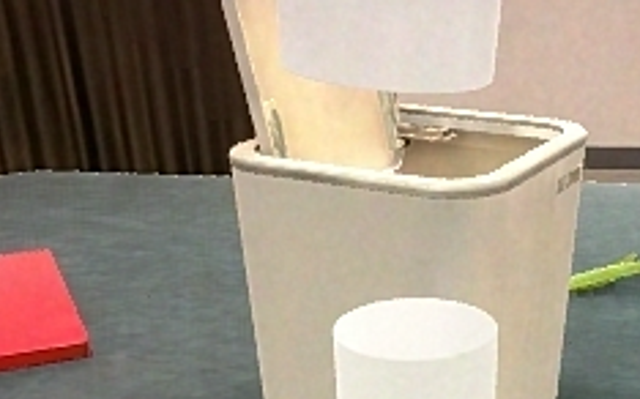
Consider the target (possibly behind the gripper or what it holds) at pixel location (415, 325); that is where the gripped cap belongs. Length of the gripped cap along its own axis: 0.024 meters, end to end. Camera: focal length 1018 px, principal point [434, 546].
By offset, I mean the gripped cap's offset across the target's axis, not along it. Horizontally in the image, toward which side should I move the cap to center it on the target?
The right.
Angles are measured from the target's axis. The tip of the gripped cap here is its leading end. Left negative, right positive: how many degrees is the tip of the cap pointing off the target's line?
-5°
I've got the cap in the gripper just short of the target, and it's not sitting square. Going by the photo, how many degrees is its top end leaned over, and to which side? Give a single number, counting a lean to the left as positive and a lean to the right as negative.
-5°
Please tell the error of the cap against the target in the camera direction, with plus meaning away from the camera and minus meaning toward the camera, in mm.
+3.1 mm
